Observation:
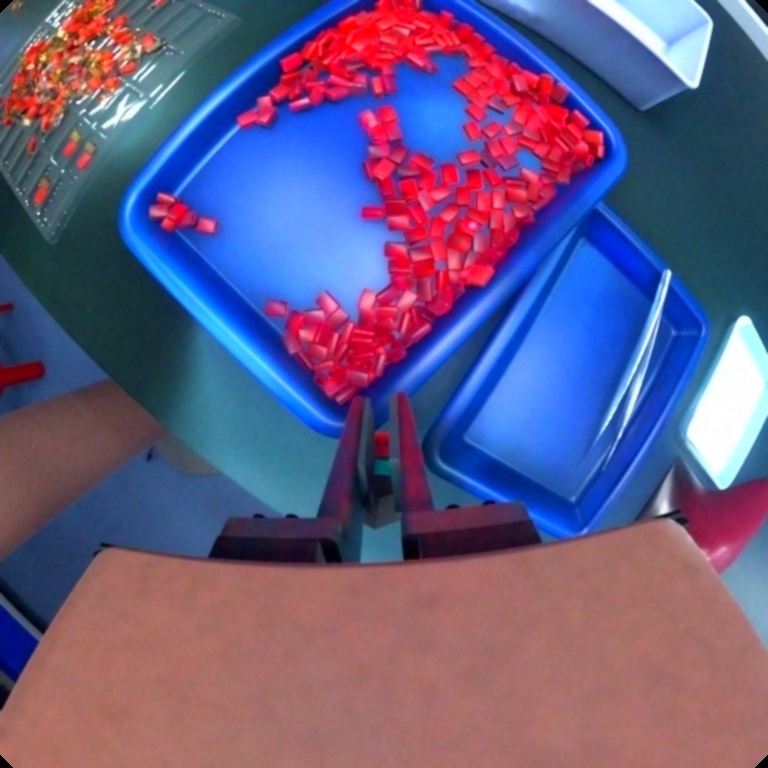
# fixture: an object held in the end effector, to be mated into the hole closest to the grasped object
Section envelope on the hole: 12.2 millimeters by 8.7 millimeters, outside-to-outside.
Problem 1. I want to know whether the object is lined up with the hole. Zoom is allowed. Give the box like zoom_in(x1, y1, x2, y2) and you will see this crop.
zoom_in(340, 400, 440, 500)
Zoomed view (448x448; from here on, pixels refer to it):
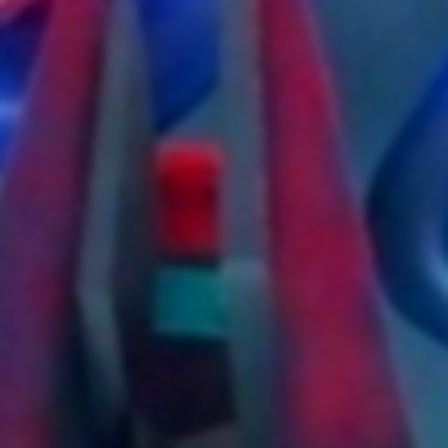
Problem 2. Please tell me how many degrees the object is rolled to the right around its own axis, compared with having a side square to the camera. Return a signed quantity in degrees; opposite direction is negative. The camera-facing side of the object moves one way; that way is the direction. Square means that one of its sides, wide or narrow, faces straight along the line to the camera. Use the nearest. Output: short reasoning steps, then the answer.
Across its leading end, its midline runs from (150, 231) to (234, 234)
Square to the camera, that would run from (151, 226) to (233, 240)
So it's rolled about 9° to the right
Final answer: 9
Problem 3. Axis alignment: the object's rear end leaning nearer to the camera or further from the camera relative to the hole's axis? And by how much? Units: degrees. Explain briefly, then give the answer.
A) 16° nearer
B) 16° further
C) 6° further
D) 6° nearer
If it were straight, the object would be seen about 51° from end-on
It's seen about 35° from end-on
Its rear end leans 51 - 35 = 16° nearer to the camera, so its leading end points further from the camera
Final answer: A
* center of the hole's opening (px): (178, 300)
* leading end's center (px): (192, 233)
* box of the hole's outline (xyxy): [115, 269, 240, 333]
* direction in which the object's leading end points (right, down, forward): [-0.10, 0.71, 0.70]
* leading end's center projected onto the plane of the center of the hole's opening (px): (183, 299)
